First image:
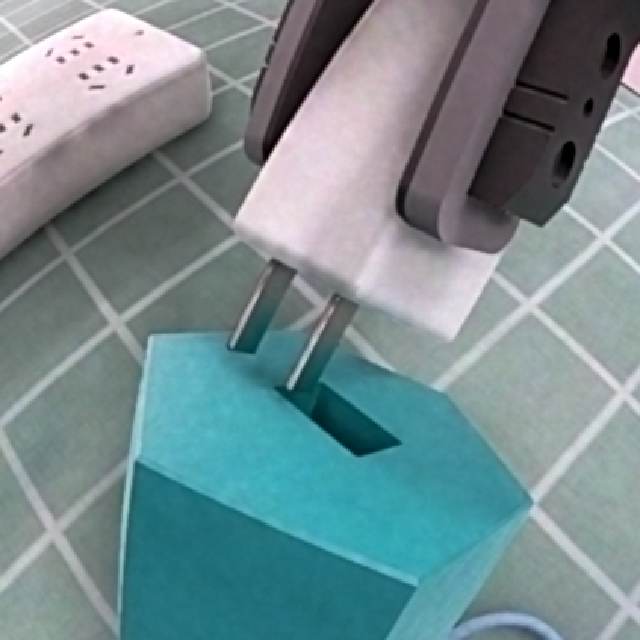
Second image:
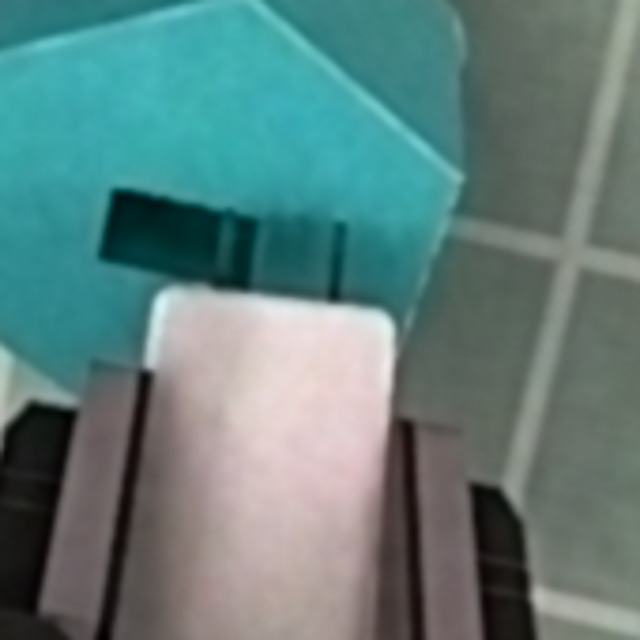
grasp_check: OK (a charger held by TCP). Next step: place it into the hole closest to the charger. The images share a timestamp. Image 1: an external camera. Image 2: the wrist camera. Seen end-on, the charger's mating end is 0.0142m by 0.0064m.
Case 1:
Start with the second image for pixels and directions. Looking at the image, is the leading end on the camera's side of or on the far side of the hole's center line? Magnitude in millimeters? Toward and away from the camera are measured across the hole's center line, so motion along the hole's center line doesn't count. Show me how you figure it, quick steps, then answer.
The second image: leading end at (283, 230), hole at (183, 240)
The first image: leading end at (267, 370), hole at (337, 415)
Let g be the gap along the axis, d the offset away from the second image's camera, and s the offset to the right in the second image
s ≈ 11.4 mm
In the second image it looks -3.0 mm out along the axis: 0.6 g + 0.8 d - 0.04 s = -3.0
In the first image it looks 2.4 mm out along the axis: 0.9 g + 0.39 d + 0.21 s = 2.4
Solving: g = 2.1 mm, d = -4.7 mm
Answer: Camera's side, 4.7 mm
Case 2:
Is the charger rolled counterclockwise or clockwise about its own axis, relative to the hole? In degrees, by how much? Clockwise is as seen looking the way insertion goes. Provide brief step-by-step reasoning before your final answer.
Across its leading end, its midline runs from (222, 223) to (345, 237)
Matched to the hole, that would run from (223, 218) to (343, 243)
So it's rolled about 8° counterclockwise
Answer: Counterclockwise, 8 degrees
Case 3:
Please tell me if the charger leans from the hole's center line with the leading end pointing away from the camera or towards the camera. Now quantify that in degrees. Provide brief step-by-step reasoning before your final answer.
If it were straight, the charger would be seen about 36° from end-on
It's seen about 50° from end-on
Its back end leans 50 - 36 = 14° away from the camera, so its leading end points towards the camera
Answer: Towards, 14 degrees
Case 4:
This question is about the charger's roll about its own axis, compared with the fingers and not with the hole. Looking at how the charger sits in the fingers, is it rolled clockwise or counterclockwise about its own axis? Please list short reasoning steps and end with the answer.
Across its leading end, its midline runs from (222, 223) to (345, 237)
Square in the fingers, that would run from (223, 219) to (343, 242)
So it's rolled about 7° counterclockwise
Answer: Counterclockwise
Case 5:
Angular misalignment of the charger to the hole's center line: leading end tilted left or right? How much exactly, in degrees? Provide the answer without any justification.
Right, 1 degree
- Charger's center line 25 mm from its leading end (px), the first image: (346, 223)
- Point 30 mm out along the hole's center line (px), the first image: (413, 226)
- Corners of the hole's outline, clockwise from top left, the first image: (271, 387), (321, 381), (404, 443), (357, 457)
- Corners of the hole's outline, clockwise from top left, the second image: (112, 185), (272, 221), (251, 294), (96, 259)
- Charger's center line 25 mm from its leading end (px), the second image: (263, 410)
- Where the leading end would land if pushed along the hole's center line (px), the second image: (284, 219)
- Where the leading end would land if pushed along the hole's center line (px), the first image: (263, 383)
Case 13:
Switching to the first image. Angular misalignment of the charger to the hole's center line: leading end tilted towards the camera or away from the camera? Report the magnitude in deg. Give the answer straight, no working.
Towards, 12 degrees
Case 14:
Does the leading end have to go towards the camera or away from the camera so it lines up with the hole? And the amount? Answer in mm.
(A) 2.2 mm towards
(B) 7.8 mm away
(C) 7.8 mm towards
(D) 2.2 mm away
A
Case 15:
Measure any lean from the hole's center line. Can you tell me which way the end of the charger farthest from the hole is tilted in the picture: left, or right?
Right
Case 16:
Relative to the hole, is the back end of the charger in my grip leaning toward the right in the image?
Yes
